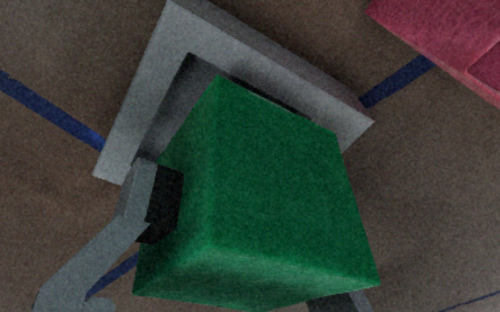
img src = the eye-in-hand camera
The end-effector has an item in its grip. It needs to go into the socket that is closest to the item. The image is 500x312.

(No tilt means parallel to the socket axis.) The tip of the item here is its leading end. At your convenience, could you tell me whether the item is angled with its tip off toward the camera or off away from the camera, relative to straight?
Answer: Toward

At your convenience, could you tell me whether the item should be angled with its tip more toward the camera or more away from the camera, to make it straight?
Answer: Away

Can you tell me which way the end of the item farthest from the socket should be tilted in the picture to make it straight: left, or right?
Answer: Right

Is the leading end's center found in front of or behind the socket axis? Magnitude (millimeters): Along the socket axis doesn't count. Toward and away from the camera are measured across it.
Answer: 2.6 mm in front
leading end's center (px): [238, 149]
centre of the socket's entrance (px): [215, 143]
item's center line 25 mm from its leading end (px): [236, 210]
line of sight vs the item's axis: 51°
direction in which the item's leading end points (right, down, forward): [0.05, -0.77, 0.63]
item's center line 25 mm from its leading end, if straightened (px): [242, 199]
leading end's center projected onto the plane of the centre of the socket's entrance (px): [237, 137]
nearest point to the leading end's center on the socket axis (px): [215, 156]
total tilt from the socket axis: 14°
